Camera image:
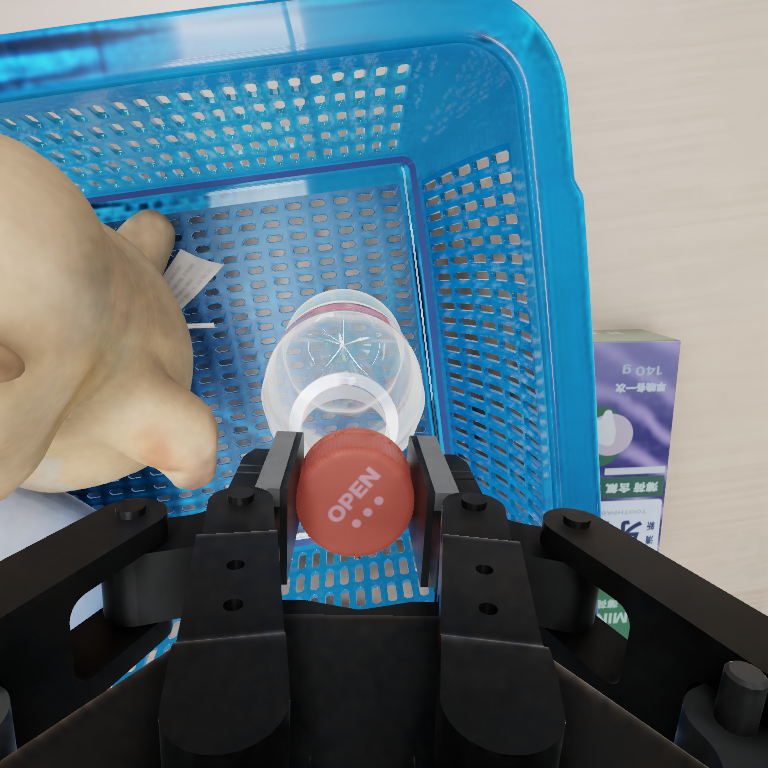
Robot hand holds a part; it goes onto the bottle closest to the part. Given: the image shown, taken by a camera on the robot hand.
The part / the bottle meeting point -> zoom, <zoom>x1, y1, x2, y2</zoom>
<zoom>250, 320, 510, 580</zoom>
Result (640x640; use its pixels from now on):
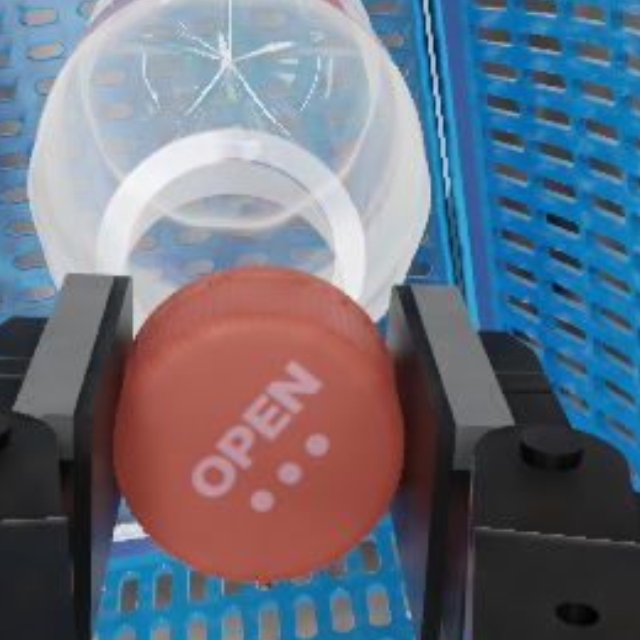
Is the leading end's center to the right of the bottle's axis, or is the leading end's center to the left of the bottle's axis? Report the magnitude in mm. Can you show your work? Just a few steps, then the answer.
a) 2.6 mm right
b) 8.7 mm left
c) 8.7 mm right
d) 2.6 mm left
Leading end at (258, 396), bottle at (231, 263)
Gap along the axis ≈ 22.3 mm
Pushed straight on, it lands at (255, 323)
Its miss has a component of 21.8 px to the right
Scale that way ≈ 8.41 px/mm
Offset = 21.8 / 8.41 = 2.6 mm
So: a
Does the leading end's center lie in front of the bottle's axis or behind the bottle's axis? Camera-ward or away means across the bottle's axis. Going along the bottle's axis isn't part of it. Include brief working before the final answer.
Leading end at (258, 396), bottle at (231, 263)
Gap along the axis ≈ 22.3 mm
Pushed straight on, it lands at (255, 323)
Its miss has a component of 61.0 px away from the viewer
Scale that way ≈ 7.99 px/mm
Offset = 61.0 / 7.99 = 7.6 mm
So: behind
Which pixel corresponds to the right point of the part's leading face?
(396, 391)
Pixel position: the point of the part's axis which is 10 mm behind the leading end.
(259, 433)
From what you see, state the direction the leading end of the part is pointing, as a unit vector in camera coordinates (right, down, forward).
[-0.05, -0.21, 0.98]
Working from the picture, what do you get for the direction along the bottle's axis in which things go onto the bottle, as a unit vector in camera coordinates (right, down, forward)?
[-0.07, -0.23, 0.97]
